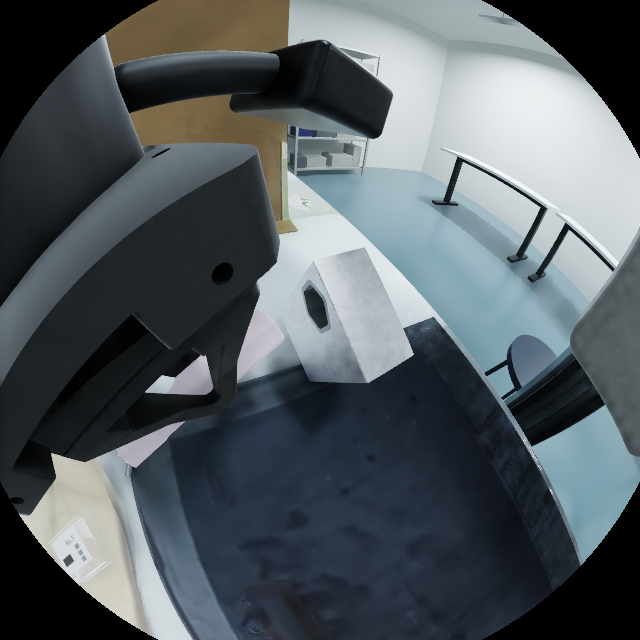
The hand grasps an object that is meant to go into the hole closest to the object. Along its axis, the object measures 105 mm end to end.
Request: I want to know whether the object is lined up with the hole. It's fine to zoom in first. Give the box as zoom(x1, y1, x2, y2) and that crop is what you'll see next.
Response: zoom(70, 210, 350, 490)
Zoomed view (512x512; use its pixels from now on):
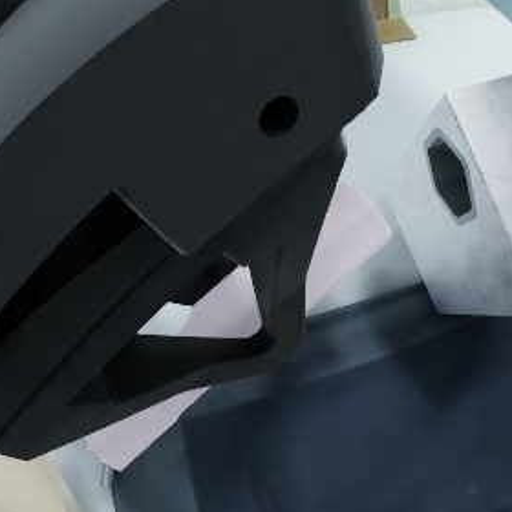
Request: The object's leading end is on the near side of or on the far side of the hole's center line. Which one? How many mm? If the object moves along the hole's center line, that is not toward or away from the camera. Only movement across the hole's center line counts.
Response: 0.6 mm to the near side
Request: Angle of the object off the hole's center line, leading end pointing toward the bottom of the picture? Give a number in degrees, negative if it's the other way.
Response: -18
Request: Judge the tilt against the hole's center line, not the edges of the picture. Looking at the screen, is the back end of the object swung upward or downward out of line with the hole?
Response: downward
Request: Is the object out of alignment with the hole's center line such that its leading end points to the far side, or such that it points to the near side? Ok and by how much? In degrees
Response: 3 degrees to the far side
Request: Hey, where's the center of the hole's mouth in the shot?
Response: [448, 178]
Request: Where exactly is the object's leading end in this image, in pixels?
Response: [368, 210]
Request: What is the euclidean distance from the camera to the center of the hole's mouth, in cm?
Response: 13.5 cm
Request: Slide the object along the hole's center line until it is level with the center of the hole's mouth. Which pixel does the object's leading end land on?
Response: [449, 179]
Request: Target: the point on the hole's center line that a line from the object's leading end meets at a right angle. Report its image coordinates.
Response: [367, 208]
